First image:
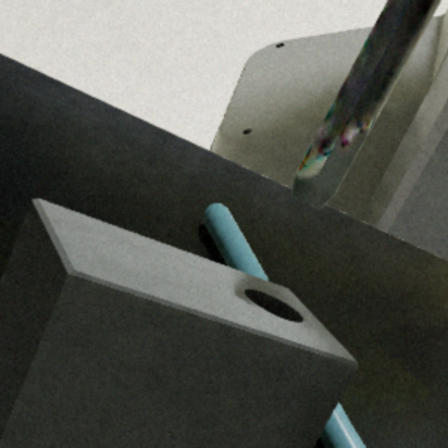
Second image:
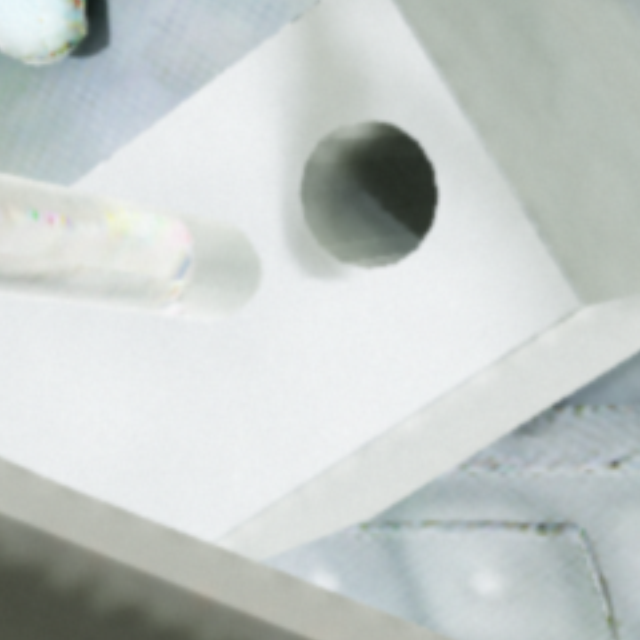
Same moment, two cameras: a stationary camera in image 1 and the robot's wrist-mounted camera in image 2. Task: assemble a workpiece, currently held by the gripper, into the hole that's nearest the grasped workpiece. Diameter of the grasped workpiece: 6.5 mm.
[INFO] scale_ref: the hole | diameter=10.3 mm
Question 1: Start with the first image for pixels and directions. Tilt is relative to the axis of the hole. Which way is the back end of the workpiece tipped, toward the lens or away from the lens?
Away from the lens
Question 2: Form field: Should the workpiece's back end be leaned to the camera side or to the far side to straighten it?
The back end should be leaned 8° to the camera side.
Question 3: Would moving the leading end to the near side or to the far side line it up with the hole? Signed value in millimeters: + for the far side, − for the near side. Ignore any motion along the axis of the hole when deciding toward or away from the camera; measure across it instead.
+4
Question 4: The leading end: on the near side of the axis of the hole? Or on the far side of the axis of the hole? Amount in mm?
near side, 4 mm
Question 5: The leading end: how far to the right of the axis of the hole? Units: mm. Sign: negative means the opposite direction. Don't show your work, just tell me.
-3
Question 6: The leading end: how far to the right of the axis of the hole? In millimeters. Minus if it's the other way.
-3
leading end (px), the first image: (305, 202)
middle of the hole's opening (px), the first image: (274, 305)
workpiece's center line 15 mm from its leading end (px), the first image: (356, 106)
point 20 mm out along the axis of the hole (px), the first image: (333, 188)
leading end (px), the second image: (230, 273)
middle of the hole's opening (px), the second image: (368, 194)
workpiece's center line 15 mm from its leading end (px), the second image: (126, 255)
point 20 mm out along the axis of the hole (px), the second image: (243, 206)
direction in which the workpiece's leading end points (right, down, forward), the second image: [0.46, 0.10, 0.88]
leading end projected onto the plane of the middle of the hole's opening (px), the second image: (335, 257)
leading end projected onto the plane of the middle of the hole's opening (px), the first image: (255, 303)
